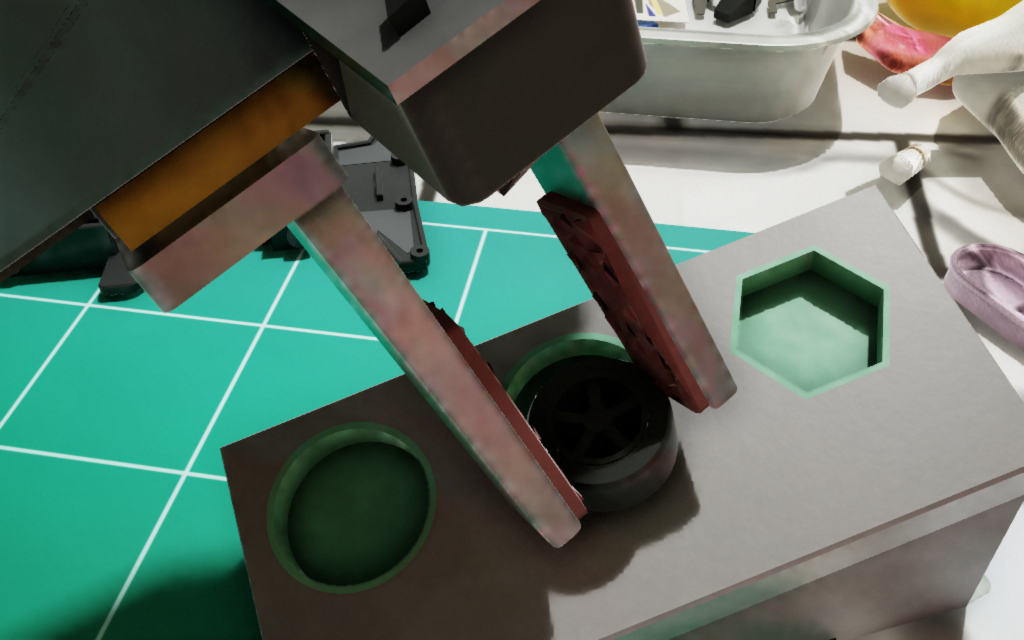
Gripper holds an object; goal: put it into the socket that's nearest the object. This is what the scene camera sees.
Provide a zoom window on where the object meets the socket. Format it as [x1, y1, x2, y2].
[460, 250, 850, 640]
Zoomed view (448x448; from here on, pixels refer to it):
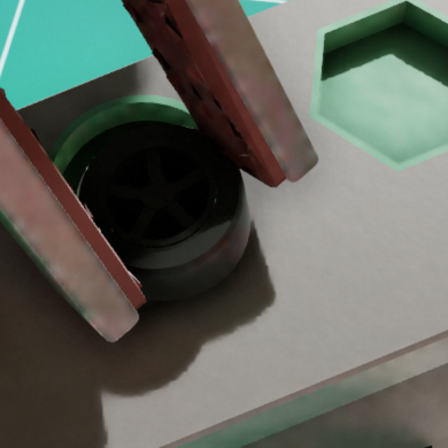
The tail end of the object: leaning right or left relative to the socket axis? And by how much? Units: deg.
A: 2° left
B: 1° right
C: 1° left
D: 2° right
A
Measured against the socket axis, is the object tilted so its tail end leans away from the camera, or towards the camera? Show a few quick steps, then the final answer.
Leading end at x=169, y=227
10 mm back along its center line: x=158, y=196
If it were straight, that would be at x=163, y=203
The difference has a component of 7.3 px away from the camera
At about 6.56 px/mm, that's 7.3 / 6.56 = 1.1 mm
Its tail end leans asin(1.1 / 10) = 6° that way, so its leading end points towards the camera
So: Away
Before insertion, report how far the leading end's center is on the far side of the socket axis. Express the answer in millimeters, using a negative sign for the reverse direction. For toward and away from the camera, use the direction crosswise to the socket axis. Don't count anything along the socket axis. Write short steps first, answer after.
Leading end at x=169, y=227, socket at x=139, y=185
Gap along the axis ≈ 3.0 mm
Pushed straight in, it lands at x=170, y=233
Its miss has a component of 54.9 px towards the camera
Scale that way ≈ 6.09 px/mm
Offset = 54.9 / 6.09 = 9.0 mm
So: -9.0
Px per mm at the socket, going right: 6.4
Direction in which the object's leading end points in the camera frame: [0.23, 0.53, 0.81]
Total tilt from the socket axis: 7°
